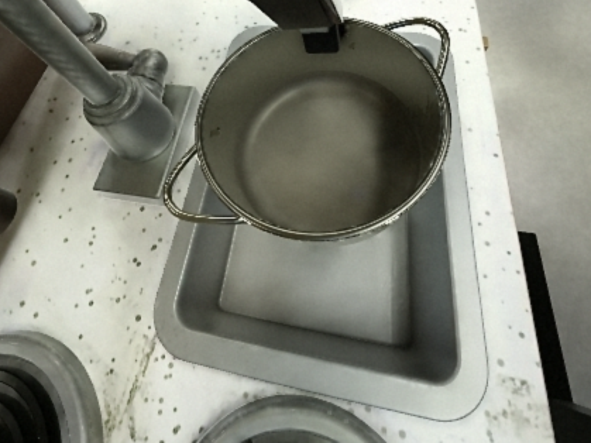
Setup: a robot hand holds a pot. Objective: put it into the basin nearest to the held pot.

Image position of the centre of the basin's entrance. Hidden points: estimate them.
(323, 162)

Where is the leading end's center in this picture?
(324, 155)

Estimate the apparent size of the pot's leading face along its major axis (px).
158

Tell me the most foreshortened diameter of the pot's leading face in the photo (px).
146

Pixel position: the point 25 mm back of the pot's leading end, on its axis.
(320, 138)

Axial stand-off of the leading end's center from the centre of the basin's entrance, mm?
Can't tell exactly at this size: probably 9 to 35 mm. A closer look would help.

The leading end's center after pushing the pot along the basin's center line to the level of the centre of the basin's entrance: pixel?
(324, 164)

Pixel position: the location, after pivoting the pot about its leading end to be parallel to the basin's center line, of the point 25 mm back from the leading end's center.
(325, 138)
